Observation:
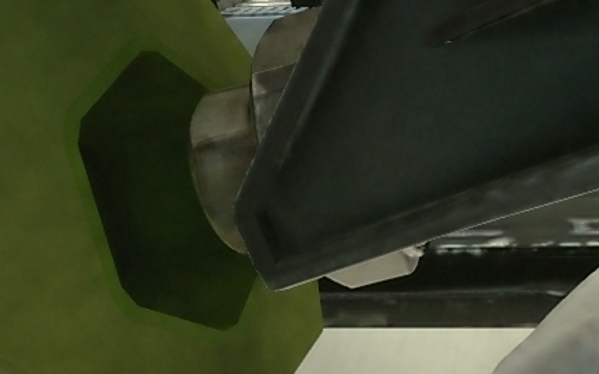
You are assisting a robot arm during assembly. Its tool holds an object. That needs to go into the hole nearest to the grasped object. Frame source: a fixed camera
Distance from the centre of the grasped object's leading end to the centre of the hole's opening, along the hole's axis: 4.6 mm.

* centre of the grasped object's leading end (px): [228, 178]
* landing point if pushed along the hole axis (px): [203, 185]
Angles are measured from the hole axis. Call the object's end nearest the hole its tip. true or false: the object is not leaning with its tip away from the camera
true
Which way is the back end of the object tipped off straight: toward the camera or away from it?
The back end is tipped away from the camera.
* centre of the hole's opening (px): [190, 191]
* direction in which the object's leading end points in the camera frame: [-0.96, 0.25, 0.10]
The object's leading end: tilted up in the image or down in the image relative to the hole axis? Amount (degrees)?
1 degree down
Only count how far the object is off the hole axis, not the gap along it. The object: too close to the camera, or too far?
Too far
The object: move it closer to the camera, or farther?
Closer
